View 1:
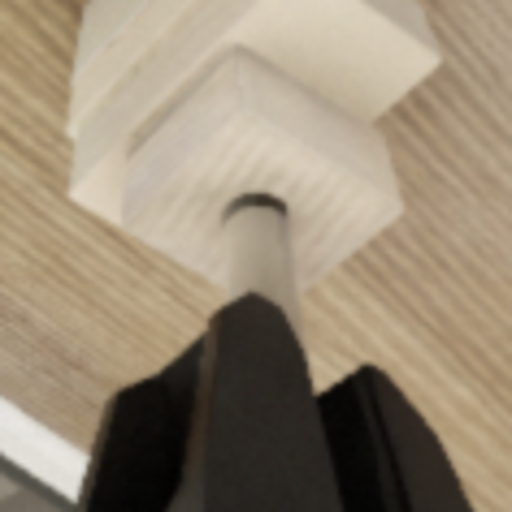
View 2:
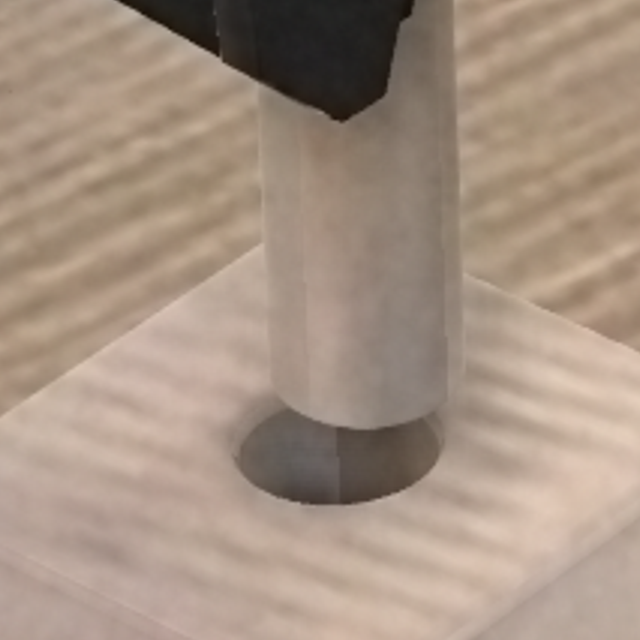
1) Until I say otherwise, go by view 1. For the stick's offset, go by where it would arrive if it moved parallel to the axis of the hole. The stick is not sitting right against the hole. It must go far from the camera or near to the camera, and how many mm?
Far from the camera, by 2 mm.
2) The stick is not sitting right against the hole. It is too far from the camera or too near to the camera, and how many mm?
Too near to the camera, by 2 mm.
